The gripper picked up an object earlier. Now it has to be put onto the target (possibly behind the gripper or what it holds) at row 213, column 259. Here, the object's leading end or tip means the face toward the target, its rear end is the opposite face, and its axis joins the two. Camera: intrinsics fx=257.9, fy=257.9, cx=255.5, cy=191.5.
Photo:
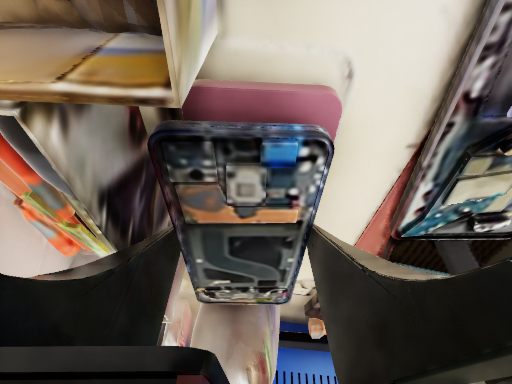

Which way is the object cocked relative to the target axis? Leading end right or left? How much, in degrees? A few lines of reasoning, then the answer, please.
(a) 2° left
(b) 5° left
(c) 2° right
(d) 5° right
Leading end at [243, 239]
10 mm back along its center line: [243, 253]
If it were straight, that would be at [242, 254]
The difference has a component of 1.3 px right
At about 1.71 px/mm, that's 1.3 / 1.71 = 0.8 mm
Its rear end leans asin(0.8 / 10) = 5° that way, so its leading end points left
=> b

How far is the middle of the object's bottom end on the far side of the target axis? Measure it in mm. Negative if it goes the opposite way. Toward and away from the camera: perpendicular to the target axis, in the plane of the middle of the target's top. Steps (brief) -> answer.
Leading end at [243, 239], target at [259, 213]
Gap along the axis ≈ 15.1 mm
Pushed straight on, it lands at [245, 219]
Its miss has a component of 7.4 px farther from the camera
Scale that way ≈ 0.95 px/mm
Offset = 7.4 / 0.95 = 7.8 mm
=> 7.8

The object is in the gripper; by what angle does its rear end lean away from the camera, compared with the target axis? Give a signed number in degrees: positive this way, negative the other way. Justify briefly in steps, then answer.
Leading end at [243, 239]
10 mm back along its center line: [243, 253]
If it were straight, that would be at [242, 254]
The difference has a component of 0.4 px closer to the camera
At about 0.85 px/mm, that's 0.4 / 0.85 = 0.5 mm
Its rear end leans asin(0.5 / 10) = 3° that way, so its leading end points farther from the camera
=> -3

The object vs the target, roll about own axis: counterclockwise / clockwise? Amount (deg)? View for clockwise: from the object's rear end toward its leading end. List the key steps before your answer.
Across its leading end, its midline runs from [183, 239] to [303, 239]
Matched to the target, that would run from [183, 240] to [303, 238]
So it's rolled about 0°
=> 0°

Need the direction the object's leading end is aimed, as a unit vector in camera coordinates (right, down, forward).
[-0.02, -0.70, 0.71]

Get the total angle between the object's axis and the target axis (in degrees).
5
